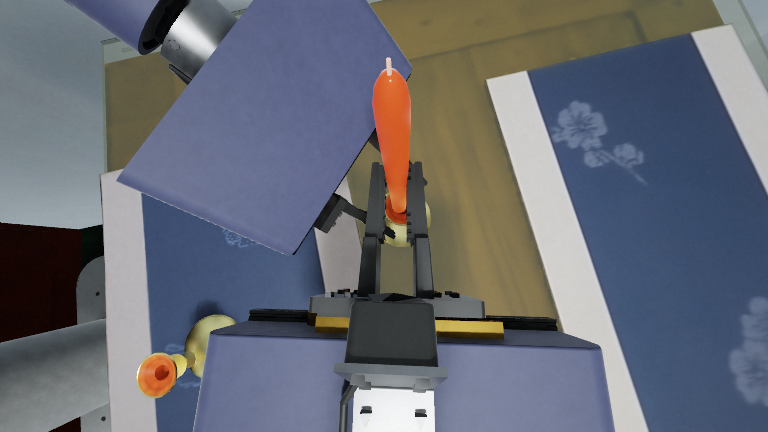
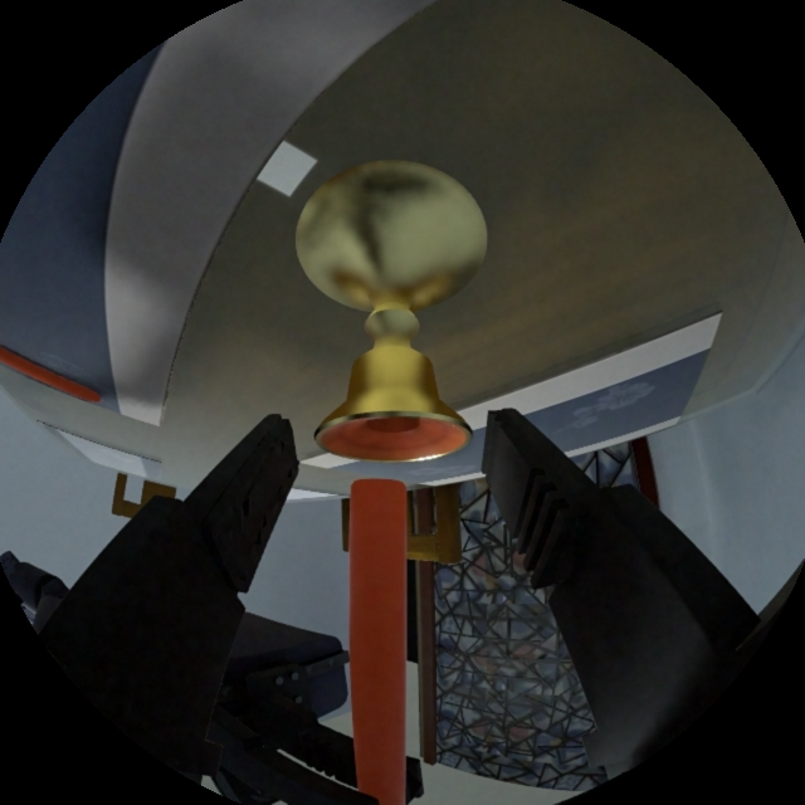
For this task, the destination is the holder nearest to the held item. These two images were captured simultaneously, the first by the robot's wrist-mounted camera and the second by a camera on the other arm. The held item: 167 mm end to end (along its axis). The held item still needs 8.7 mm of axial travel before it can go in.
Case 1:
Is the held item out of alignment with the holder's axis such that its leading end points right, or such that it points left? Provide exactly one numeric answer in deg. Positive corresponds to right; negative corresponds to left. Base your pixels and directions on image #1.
+1

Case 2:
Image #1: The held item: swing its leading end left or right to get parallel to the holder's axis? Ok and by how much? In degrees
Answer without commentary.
1 degree left
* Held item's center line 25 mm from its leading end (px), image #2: (377, 601)
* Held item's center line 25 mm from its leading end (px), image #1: (398, 200)
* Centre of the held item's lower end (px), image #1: (399, 206)
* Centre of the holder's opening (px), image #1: (402, 206)

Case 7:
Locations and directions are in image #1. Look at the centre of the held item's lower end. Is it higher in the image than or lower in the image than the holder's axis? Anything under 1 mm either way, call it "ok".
Lower
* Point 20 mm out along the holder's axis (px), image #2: (395, 536)
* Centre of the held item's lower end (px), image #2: (378, 482)

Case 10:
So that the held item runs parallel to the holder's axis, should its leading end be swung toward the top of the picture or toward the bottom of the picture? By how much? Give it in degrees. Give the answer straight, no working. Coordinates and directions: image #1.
1 degree down
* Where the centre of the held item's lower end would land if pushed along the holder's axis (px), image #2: (378, 443)

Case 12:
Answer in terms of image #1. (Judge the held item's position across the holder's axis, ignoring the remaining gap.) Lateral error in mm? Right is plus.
-3 mm
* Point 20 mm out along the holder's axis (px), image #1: (403, 201)
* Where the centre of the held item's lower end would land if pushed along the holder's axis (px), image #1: (399, 208)
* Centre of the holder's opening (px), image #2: (393, 444)
